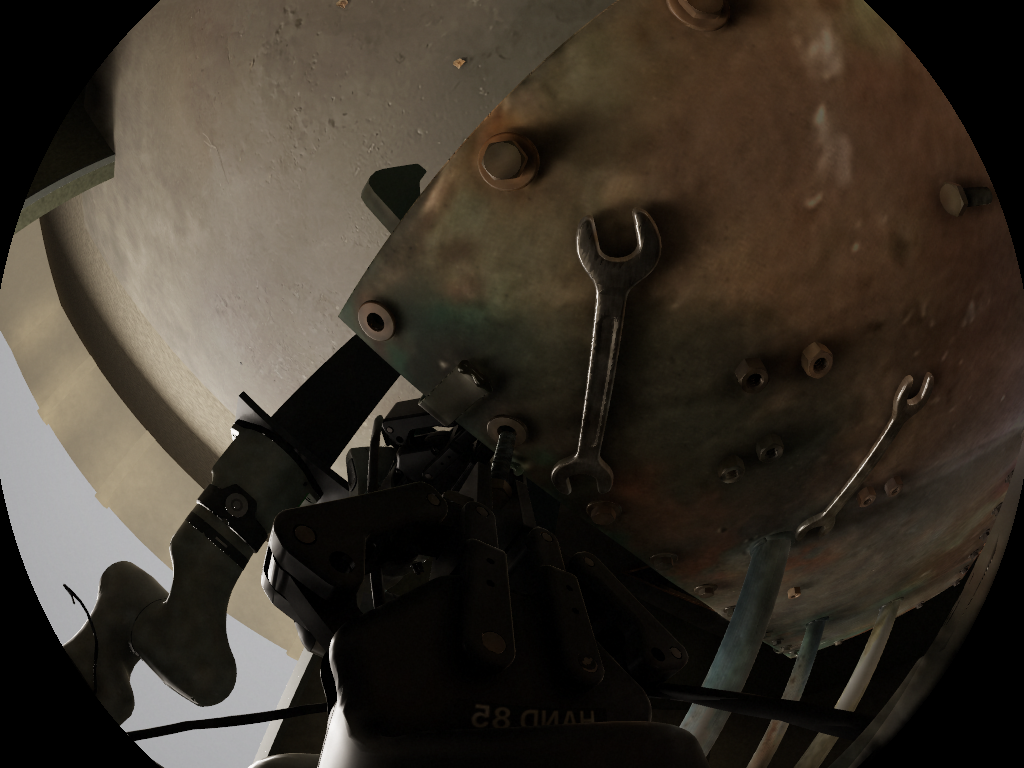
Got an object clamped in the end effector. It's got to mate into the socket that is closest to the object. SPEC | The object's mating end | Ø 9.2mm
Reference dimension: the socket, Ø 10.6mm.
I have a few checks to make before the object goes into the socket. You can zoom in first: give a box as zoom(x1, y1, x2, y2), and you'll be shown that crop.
zoom(460, 390, 560, 490)
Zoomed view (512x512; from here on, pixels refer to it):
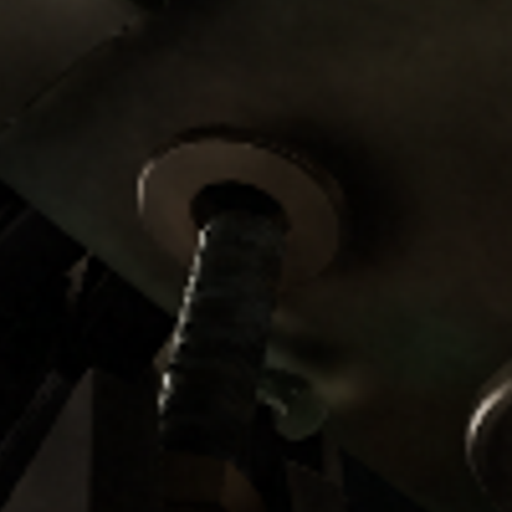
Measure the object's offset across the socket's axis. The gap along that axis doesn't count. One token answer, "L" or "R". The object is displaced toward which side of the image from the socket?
R
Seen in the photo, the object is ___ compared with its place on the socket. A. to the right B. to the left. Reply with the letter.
A
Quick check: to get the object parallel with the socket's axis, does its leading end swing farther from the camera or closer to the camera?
Closer
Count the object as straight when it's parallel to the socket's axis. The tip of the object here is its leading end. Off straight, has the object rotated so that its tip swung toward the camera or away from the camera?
Away from the camera
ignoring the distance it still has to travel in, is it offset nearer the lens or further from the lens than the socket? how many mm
nearer the lens, 1.9 mm
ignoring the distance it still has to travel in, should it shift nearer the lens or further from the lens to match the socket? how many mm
further from the lens, 1.9 mm
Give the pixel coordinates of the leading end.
[244, 240]
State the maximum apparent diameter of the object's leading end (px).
84 px
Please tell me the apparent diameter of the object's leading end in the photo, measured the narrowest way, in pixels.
66 px
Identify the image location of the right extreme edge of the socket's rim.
[288, 235]
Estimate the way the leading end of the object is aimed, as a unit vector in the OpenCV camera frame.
[0.12, -0.48, 0.87]
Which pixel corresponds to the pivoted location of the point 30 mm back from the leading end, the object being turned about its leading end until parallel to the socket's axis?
[169, 456]
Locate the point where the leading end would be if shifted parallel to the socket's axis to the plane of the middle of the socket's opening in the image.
[254, 210]
